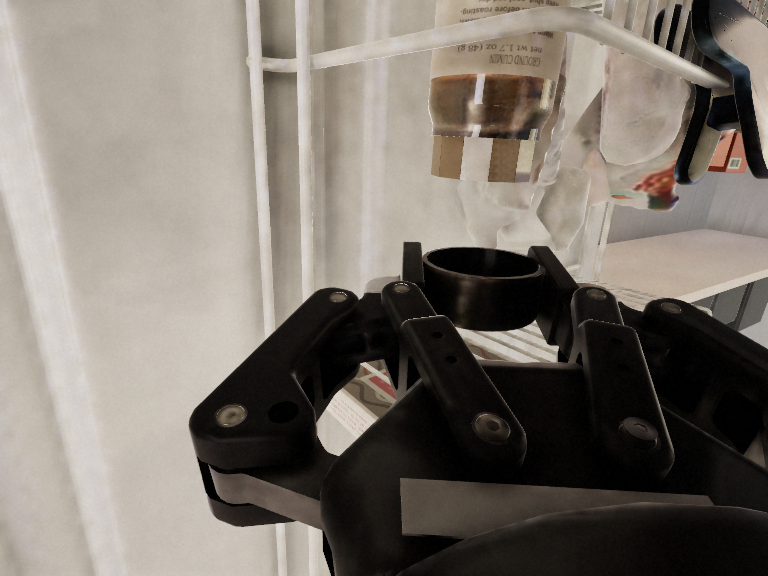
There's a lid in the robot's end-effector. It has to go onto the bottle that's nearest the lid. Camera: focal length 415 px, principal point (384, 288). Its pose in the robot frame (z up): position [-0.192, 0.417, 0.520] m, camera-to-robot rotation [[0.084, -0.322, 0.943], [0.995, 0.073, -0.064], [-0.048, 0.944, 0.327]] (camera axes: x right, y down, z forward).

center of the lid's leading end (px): (481, 260)
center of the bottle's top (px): (479, 177)
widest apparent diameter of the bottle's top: 98 px
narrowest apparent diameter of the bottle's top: 6 px
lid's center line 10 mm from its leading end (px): (479, 286)
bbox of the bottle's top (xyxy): [431, 173, 529, 182]
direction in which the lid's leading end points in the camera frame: [0.03, -0.94, -0.33]
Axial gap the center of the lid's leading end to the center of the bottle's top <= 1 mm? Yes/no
no
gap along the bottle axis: 27.6 mm
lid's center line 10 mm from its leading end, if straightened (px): (478, 286)
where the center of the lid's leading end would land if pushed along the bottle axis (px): (492, 182)
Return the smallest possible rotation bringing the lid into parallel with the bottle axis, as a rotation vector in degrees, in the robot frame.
[1, 0, 0]
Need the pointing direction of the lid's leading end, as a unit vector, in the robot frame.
[0.00, -0.02, -1.00]
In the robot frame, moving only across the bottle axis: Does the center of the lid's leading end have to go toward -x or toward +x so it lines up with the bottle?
+x
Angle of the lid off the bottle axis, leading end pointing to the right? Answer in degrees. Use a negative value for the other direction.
-1.0
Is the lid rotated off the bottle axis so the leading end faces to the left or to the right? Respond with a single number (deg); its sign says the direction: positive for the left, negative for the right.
1.0
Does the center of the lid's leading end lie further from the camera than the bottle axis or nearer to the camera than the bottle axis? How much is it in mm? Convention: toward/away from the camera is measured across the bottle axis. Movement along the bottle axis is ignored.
Unclear from this view: probably between 32.0 mm nearer and 6.0 mm nearer. A closer look or another angle would help.
